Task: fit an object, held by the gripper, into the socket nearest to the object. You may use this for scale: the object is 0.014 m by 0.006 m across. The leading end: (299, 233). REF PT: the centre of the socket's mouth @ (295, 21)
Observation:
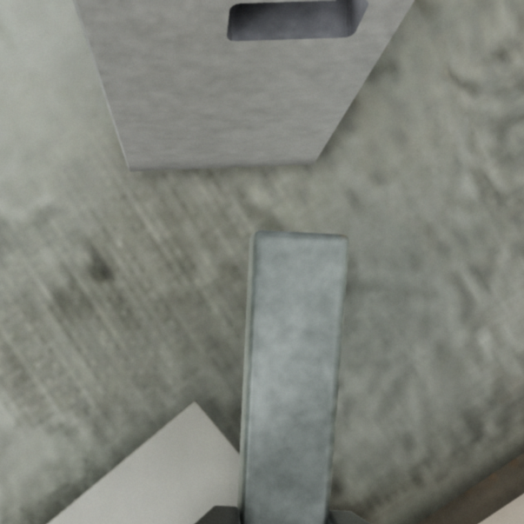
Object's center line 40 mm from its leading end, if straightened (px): (307, 501)

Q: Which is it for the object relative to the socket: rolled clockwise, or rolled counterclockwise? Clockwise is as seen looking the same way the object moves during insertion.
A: Clockwise

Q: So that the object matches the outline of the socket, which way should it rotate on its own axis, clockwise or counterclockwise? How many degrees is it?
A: Counterclockwise, 4°
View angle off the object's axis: 84°

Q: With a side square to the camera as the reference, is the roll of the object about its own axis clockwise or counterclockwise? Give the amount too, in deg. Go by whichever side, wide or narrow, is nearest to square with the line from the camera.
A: Clockwise, 13°

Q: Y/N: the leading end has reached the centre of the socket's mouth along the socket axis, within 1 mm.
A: No
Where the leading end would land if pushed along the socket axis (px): (292, 29)

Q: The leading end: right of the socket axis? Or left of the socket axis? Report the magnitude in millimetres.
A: 0 mm

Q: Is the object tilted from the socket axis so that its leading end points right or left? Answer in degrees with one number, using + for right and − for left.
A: +5

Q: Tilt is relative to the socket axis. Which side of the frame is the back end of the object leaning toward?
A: Left
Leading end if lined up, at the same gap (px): (301, 230)

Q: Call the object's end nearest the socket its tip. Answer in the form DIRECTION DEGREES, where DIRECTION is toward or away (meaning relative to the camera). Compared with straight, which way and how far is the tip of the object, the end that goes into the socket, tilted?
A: toward 4

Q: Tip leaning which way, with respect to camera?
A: Toward the camera.

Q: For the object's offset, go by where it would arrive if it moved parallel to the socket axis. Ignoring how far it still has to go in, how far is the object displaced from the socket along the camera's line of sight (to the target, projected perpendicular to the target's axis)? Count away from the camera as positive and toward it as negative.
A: +2 mm

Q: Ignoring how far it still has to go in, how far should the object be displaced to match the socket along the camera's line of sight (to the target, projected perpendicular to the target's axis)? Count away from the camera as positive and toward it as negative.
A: -2 mm
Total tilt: 6°
